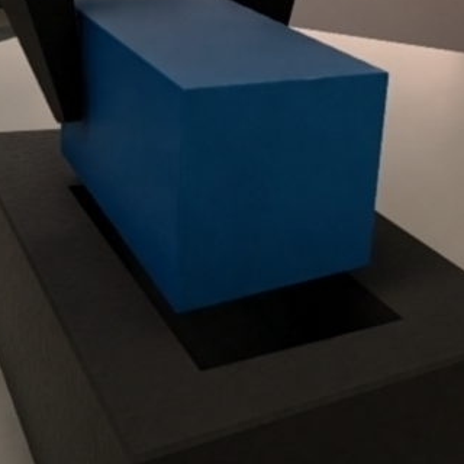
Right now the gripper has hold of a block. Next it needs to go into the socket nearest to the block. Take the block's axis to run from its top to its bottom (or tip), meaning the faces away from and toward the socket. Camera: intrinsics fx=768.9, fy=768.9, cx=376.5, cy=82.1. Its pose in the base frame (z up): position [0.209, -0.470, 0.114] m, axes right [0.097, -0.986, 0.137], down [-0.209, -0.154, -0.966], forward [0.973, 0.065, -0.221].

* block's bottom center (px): (197, 202)
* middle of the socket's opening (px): (215, 244)
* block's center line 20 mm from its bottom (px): (200, 118)
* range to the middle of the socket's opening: 17.5 cm
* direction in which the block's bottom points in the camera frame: [-0.10, 0.96, 0.27]
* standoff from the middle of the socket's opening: 6.0 mm
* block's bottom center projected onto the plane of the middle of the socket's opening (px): (195, 227)
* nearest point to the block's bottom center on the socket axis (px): (218, 219)
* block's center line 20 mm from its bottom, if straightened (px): (205, 117)
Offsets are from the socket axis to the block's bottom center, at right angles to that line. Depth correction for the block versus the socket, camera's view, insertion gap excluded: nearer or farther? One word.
nearer
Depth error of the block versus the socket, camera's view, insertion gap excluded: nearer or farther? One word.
farther
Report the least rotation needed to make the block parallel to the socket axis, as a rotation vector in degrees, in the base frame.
[2, 3, 0]
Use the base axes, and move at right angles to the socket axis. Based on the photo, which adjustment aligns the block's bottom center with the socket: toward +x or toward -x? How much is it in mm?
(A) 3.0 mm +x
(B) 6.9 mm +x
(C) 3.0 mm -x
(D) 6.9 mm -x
D
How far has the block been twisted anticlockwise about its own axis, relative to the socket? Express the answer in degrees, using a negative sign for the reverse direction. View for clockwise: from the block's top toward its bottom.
-1
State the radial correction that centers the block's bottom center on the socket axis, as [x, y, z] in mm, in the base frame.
[-6.9, -7.0, 0.0]
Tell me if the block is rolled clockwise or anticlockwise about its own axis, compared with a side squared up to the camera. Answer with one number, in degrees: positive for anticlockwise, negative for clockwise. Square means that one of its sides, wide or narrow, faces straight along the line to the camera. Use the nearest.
23
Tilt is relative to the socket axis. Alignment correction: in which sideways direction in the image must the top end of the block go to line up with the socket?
Right
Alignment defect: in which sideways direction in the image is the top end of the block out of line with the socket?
Left
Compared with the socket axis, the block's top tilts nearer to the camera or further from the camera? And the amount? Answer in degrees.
2° nearer
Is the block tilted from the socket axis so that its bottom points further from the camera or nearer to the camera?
further
